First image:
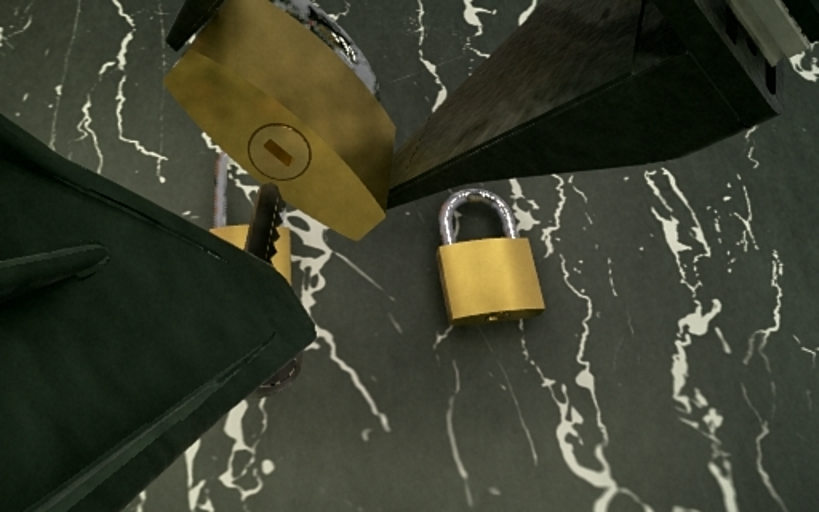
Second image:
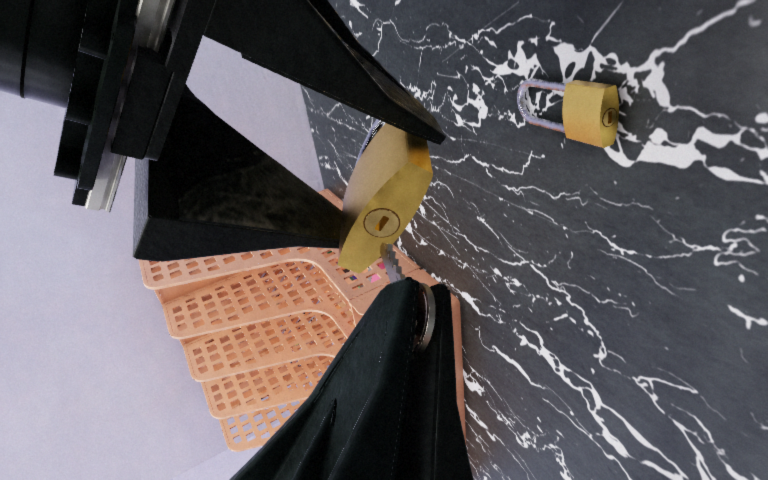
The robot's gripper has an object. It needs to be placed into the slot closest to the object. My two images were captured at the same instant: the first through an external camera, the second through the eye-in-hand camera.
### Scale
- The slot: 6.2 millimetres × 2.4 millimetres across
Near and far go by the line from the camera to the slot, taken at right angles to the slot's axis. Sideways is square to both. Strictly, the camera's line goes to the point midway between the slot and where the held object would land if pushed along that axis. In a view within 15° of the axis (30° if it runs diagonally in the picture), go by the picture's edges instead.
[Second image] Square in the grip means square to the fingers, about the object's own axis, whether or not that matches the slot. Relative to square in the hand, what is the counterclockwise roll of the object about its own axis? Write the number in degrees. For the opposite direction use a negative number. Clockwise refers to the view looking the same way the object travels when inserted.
12
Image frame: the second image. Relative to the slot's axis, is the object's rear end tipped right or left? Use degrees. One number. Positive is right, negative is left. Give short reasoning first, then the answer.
Leading end at (383, 245)
30 mm back along its center line: (409, 313)
If it were straight, that would be at (385, 321)
The difference has a component of 23.8 px right
At about 3.97 px/mm, that's 23.8 / 3.97 = 6.0 mm
Its rear end leans asin(6.0 / 30) = 12° that way, so its leading end points left
So: 12
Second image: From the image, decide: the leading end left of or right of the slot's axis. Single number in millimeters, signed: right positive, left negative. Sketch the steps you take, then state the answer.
Leading end at (383, 245), slot at (381, 223)
Gap along the axis ≈ 11.3 mm
Pushed straight in, it lands at (382, 222)
Its miss has a component of 1.0 px right
Scale that way ≈ 3.11 px/mm
Offset = 1.0 / 3.11 = 0.3 mm
So: 0.3
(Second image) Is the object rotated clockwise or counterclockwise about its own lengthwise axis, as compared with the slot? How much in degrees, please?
10 degrees counterclockwise
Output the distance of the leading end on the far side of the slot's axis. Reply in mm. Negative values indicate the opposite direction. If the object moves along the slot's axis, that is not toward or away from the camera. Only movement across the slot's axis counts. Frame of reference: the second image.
-0.5
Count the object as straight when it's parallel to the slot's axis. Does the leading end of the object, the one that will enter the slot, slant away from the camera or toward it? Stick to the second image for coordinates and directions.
away
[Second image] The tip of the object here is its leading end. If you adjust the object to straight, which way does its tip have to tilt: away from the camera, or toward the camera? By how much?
Toward the camera, 4 degrees
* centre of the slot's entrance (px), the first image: (279, 153)
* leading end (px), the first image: (270, 185)
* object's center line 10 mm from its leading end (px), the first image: (262, 226)
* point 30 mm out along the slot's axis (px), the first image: (246, 244)
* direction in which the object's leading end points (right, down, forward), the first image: [0.02, -0.74, 0.68]
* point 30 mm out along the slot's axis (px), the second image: (383, 290)
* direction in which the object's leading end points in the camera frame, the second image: [-0.22, -0.56, 0.80]
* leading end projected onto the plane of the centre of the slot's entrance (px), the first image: (281, 155)
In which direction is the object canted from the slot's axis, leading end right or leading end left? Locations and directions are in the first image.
left
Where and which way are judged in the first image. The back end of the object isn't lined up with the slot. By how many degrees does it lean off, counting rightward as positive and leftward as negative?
+5°
